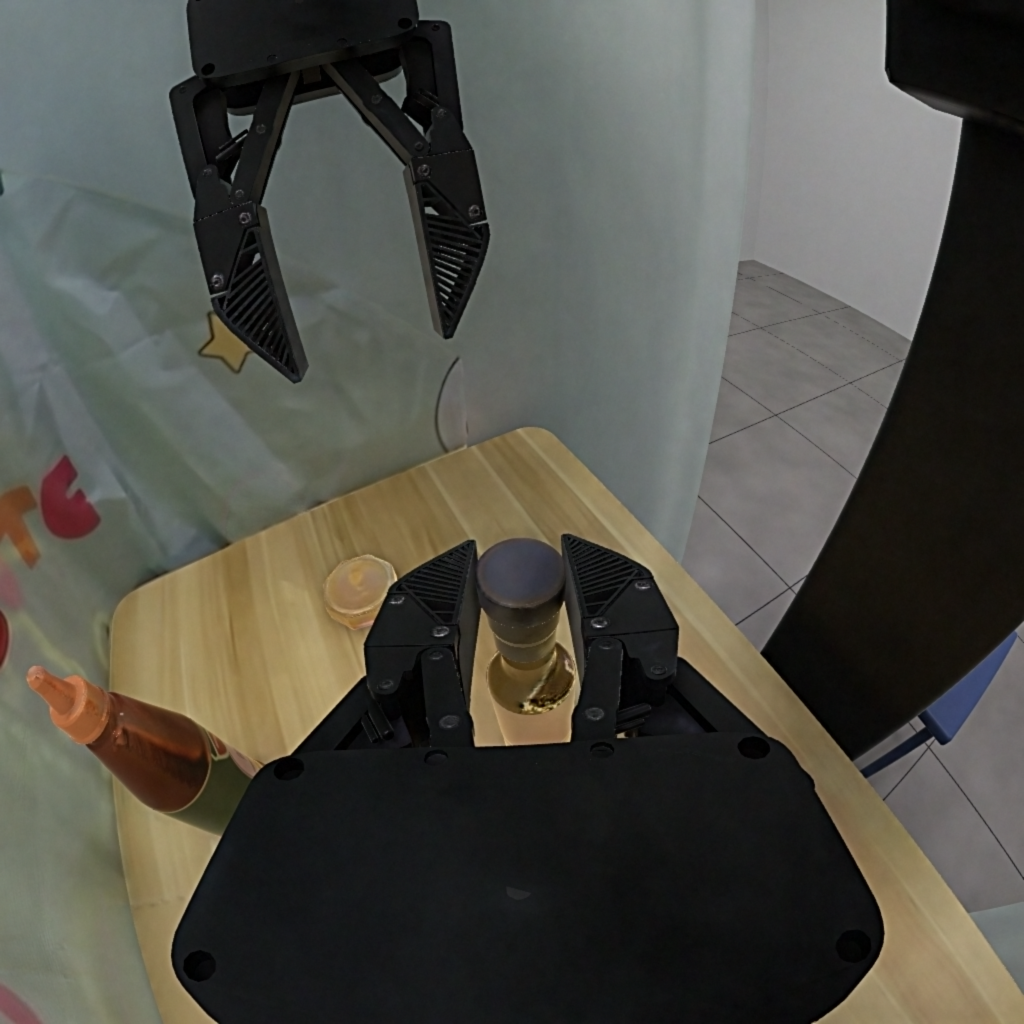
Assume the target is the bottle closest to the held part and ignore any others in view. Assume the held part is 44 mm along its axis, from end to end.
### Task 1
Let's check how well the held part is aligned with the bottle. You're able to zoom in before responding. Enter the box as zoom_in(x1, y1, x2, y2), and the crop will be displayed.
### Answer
zoom_in(430, 540, 610, 720)
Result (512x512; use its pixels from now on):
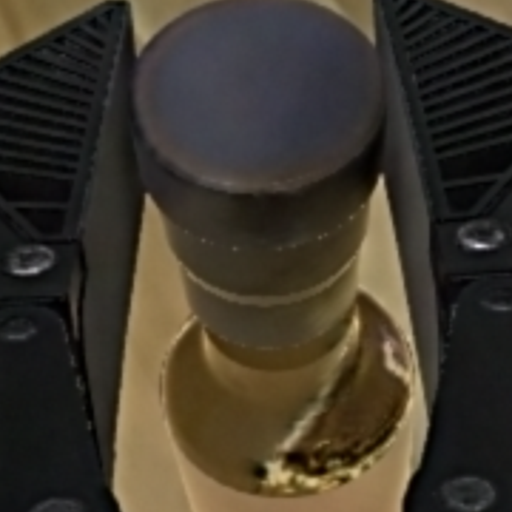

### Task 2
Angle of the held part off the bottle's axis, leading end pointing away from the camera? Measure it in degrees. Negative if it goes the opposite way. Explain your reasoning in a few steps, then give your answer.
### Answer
If it were straight, the held part would be seen about 30° from end-on
It's seen about 32° from end-on
Its rear end leans 32 - 30 = 2° away from the camera, so its leading end points toward the camera
=> -2

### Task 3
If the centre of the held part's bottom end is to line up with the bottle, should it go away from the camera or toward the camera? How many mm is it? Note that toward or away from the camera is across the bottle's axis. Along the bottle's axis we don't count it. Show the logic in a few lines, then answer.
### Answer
Leading end at (270, 273), bottle at (277, 301)
Gap along the axis ≈ 14.5 mm
Pushed straight on, it lands at (275, 318)
Its miss has a component of 16.3 px toward the camera
Scale that way ≈ 5.49 px/mm
Offset = 16.3 / 5.49 = 3.0 mm
=> away, 3.0 mm

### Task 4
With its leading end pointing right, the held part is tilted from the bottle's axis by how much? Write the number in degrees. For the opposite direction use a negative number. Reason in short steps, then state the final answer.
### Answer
Leading end at (270, 273)
30 mm back along its center line: (259, 155)
If it were straight, that would be at (256, 161)
The difference has a component of 3.5 px right
At about 7.55 px/mm, that's 3.5 / 7.55 = 0.5 mm
Its rear end leans asin(0.5 / 30) = 1° that way, so its leading end points left
=> -1

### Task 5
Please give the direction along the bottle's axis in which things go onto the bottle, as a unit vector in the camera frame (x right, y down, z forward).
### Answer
[0.08, 0.69, 0.72]

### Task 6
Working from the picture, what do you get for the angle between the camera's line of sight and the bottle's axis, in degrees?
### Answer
29°

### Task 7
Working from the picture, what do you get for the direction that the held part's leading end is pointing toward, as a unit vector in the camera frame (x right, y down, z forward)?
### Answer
[0.07, 0.71, 0.70]

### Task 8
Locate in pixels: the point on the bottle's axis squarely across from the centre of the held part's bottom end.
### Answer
(272, 256)
